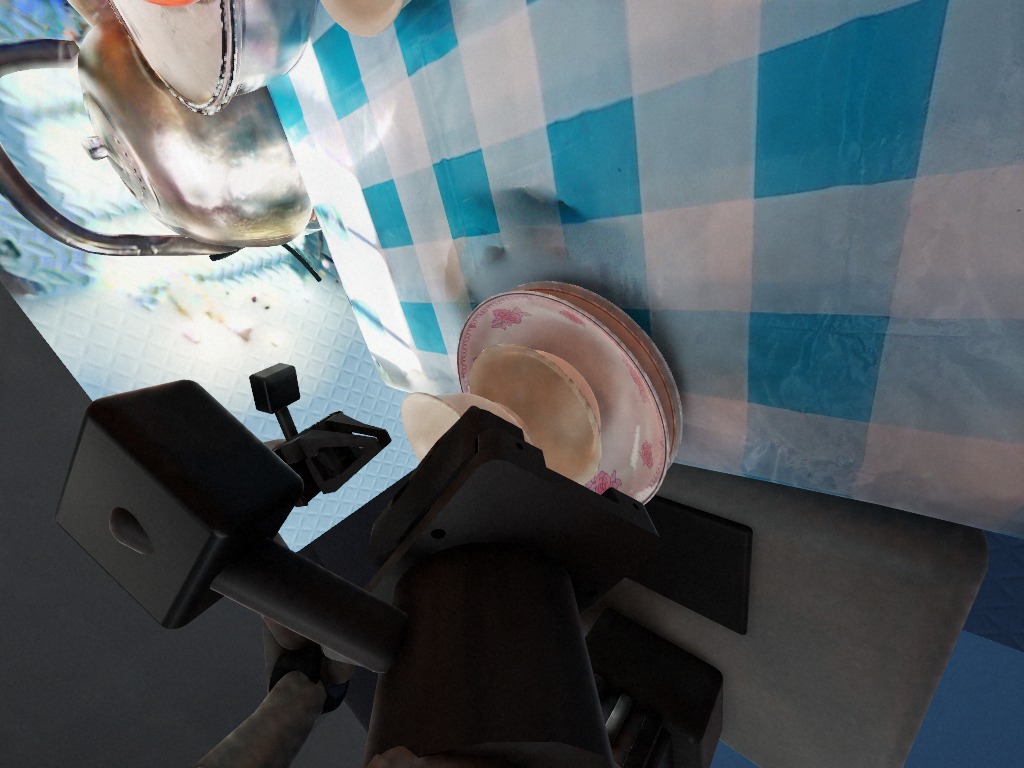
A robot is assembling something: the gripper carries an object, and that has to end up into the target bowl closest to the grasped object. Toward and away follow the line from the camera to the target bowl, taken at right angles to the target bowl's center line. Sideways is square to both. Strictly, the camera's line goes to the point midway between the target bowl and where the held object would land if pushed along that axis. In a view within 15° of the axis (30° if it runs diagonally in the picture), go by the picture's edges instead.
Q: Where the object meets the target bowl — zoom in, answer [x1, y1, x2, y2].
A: [440, 300, 660, 520]
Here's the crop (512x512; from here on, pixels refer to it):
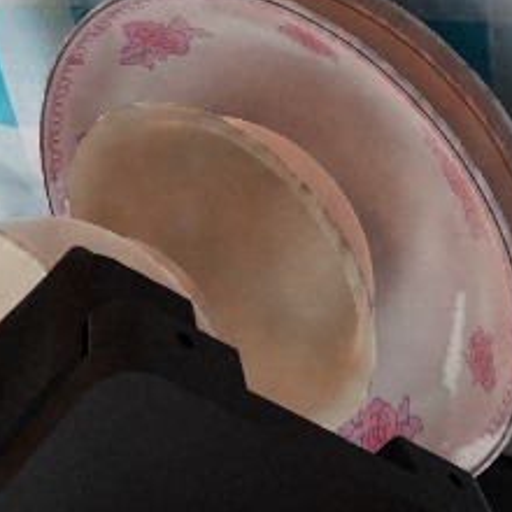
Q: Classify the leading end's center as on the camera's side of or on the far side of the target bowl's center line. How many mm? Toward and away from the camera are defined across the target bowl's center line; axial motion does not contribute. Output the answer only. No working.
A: 0.2 mm to the far side
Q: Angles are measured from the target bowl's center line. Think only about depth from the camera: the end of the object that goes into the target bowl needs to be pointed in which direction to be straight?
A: Away from the camera
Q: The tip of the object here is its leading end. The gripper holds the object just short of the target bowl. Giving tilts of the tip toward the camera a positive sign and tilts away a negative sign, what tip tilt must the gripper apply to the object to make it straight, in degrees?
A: -5.0°
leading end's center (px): [159, 308]
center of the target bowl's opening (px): [205, 278]
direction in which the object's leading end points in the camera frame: [0.67, -0.51, 0.54]
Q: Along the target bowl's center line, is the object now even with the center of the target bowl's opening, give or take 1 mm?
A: no
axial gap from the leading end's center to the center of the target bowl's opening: 19.2 mm
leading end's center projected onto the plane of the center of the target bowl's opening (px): [201, 274]
